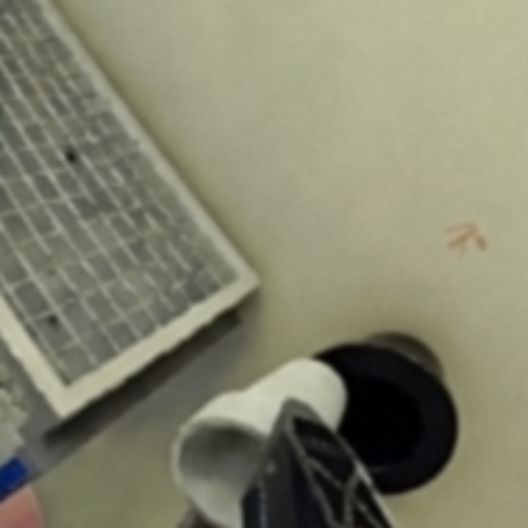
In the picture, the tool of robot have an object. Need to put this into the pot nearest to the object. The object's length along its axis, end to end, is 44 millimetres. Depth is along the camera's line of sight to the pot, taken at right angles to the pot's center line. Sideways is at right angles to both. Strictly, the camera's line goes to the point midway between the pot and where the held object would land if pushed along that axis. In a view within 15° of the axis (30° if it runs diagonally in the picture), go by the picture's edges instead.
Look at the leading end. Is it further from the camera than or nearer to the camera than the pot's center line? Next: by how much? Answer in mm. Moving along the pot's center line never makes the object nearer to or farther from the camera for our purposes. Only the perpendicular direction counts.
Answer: 4 mm nearer
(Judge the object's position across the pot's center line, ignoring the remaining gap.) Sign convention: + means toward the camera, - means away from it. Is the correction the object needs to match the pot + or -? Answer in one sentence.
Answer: The correction is -.
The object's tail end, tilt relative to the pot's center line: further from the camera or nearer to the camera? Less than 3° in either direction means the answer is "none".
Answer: none
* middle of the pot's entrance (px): (368, 425)
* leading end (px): (310, 392)
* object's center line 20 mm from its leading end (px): (281, 429)
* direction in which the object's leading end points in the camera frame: [0.36, -0.12, 0.92]
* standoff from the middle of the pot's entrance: 7 mm
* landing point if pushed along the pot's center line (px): (319, 381)
